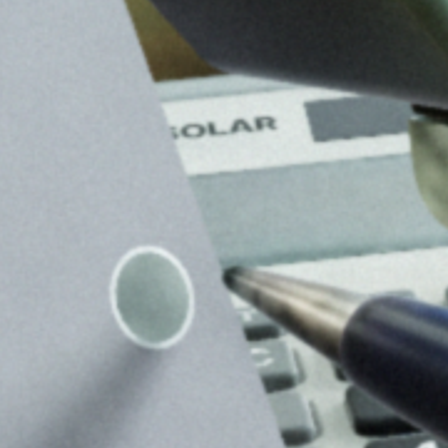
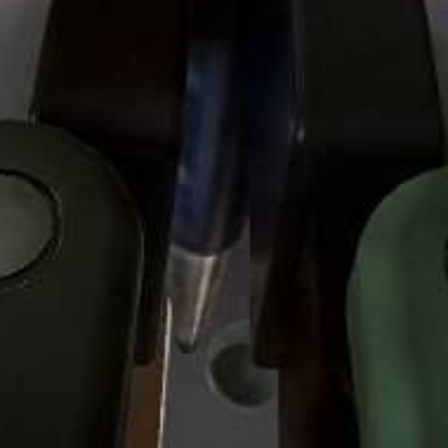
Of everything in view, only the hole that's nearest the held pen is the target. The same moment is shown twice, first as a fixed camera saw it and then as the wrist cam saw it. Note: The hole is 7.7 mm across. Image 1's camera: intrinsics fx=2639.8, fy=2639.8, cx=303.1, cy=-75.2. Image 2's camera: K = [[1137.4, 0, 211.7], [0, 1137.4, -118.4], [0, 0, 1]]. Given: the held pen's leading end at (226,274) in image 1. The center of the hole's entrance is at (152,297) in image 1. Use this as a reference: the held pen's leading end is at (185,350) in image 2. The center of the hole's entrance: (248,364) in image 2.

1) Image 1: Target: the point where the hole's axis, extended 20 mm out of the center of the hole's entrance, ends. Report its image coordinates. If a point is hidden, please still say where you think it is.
(303,256)

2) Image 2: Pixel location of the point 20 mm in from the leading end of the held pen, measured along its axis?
(204,203)

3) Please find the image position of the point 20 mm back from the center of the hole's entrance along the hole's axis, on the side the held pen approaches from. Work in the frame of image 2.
(262,323)

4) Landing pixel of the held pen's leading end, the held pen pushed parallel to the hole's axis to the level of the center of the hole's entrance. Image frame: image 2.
(185,354)

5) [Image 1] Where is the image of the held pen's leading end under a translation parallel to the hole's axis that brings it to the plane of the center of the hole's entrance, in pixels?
(208,279)

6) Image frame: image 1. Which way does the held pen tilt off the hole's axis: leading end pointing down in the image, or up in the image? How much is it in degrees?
28° up

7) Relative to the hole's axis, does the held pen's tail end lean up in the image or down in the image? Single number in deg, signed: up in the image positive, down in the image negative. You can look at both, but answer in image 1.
-28

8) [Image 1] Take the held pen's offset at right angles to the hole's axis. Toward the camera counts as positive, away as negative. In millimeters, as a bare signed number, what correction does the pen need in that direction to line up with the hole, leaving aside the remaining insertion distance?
6

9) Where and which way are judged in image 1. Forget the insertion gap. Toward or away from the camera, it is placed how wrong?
Too far away from the camera
